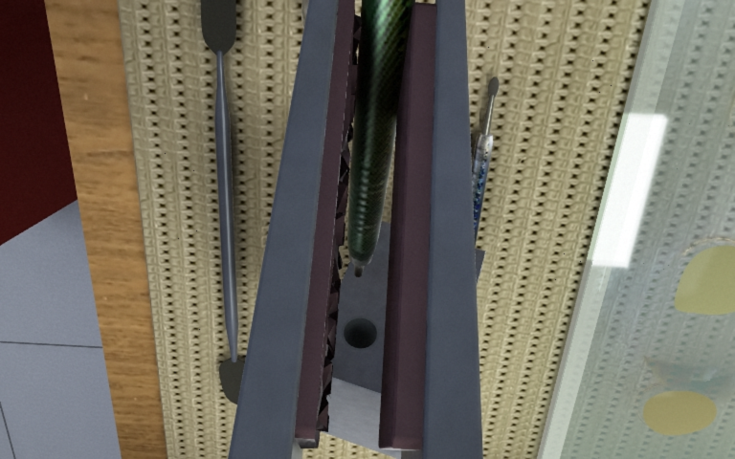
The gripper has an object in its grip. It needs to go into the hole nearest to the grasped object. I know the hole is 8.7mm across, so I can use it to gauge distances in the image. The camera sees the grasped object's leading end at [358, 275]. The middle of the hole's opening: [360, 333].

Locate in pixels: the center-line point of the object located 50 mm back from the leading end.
[373, 116]

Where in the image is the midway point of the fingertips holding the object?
[382, 42]

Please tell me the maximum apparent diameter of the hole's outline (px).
34 px

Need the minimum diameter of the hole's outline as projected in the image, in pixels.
30 px

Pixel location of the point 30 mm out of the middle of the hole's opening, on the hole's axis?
[365, 272]

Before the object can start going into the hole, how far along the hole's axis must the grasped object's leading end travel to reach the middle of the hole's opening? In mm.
25.4 mm

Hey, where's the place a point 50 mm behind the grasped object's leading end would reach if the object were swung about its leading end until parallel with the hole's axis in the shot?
[368, 112]

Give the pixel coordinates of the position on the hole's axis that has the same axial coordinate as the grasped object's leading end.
[364, 283]

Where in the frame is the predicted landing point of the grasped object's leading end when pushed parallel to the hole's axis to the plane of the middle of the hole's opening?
[355, 325]

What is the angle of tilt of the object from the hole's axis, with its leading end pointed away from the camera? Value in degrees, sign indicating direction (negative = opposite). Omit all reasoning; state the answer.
1

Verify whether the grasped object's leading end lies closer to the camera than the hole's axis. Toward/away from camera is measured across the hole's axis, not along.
no

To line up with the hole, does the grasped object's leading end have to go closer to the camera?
yes

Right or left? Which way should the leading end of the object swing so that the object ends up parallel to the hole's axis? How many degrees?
right, 1°
